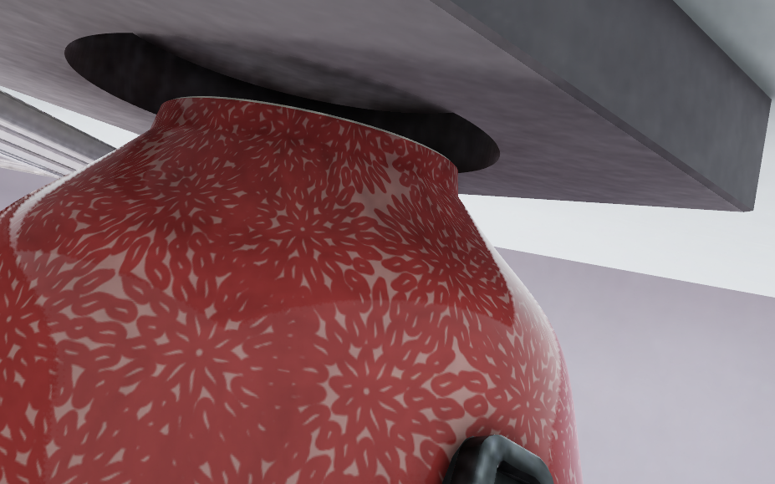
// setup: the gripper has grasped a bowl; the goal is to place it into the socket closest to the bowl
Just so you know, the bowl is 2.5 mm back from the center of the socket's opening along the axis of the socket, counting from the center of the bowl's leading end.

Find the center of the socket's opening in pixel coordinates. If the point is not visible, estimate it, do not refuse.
(287, 116)
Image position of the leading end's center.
(311, 141)
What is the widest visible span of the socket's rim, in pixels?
445 px
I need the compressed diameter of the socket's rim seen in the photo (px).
96 px
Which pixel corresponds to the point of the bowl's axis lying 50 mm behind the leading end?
(253, 424)
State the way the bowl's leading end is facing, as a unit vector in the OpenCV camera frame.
[0.19, -0.98, 0.10]
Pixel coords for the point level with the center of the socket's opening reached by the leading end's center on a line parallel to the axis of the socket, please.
(314, 128)
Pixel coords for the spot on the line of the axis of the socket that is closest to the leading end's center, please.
(284, 129)
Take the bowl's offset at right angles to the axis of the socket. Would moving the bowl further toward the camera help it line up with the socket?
Yes
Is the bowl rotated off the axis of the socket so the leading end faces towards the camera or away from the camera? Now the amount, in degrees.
towards, 1°
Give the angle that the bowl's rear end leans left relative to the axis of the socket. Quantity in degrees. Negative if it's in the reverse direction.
-1
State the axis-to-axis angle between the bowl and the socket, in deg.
1°
